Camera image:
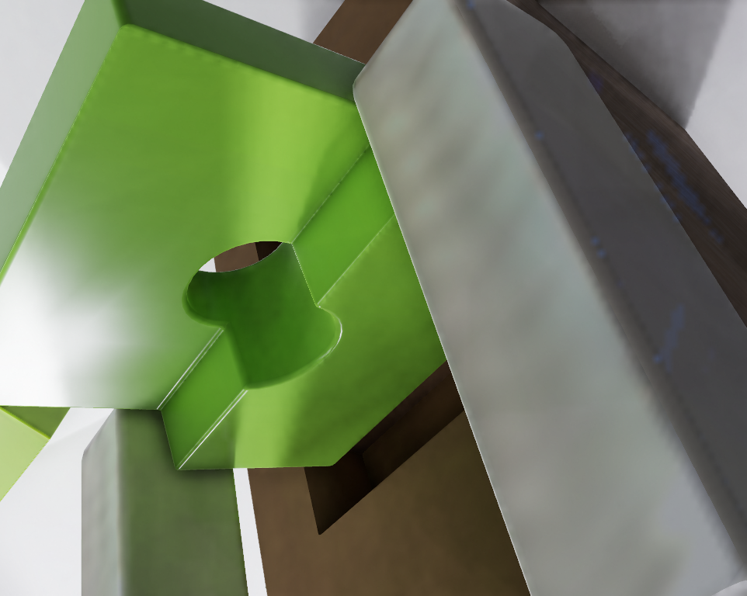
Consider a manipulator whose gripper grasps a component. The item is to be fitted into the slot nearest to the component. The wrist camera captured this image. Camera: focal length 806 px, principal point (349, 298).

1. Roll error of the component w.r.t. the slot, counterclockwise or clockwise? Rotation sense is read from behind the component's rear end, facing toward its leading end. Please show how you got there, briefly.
Across its leading end, its midline runs from (394, 261) to (443, 364)
Matched to the slot, that would run from (391, 264) to (446, 361)
So it's rolled about 4° clockwise
=> clockwise
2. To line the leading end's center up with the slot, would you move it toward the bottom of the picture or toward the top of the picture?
down
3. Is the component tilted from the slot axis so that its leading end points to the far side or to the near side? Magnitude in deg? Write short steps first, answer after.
If it were straight, the component would be seen about 51° from end-on
It's seen about 45° from end-on
Its rear end leans 51 - 45 = 6° to the near side, so its leading end points to the far side
=> 6 degrees to the far side
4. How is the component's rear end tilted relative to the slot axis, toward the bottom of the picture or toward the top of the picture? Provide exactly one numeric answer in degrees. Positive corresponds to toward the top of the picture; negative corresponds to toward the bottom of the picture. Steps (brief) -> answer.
Leading end at (417, 310)
50 mm back along its center line: (103, 265)
If it were straight, that would be at (114, 174)
The difference has a component of 89.2 px toward the bottom of the picture
At about 8.71 px/mm, that's 89.2 / 8.71 = 10.2 mm
Its rear end leans asin(10.2 / 50) = 12° that way, so its leading end points toward the top of the picture
=> -12
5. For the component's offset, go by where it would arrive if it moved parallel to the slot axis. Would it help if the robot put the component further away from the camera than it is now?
Yes
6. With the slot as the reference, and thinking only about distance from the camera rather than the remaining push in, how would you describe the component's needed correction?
Further from the camera
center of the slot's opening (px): (417, 380)
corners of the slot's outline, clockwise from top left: (296, 434), (526, 209), (585, 305), (318, 536)
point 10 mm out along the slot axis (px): (372, 363)
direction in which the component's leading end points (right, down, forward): [0.76, 0.11, 0.64]
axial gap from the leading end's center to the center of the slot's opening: 9.8 mm
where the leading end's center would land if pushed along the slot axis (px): (461, 330)
